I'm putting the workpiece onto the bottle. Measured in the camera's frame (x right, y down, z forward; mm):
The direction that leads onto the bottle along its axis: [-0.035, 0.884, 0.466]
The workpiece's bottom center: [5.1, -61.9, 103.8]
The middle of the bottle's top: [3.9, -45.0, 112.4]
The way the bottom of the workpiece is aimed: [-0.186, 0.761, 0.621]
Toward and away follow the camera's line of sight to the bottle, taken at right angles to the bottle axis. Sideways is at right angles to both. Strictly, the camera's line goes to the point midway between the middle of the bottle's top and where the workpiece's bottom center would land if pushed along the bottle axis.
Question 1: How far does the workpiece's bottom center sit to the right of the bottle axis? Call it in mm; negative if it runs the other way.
1
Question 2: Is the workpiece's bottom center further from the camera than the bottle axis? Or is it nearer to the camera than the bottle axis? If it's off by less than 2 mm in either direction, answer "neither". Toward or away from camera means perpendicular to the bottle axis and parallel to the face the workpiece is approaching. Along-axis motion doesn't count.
neither
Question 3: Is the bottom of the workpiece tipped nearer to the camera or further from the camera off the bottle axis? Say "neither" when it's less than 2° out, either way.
further
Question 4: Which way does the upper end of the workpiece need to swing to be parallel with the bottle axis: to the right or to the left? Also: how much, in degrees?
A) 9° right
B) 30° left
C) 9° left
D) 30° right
C
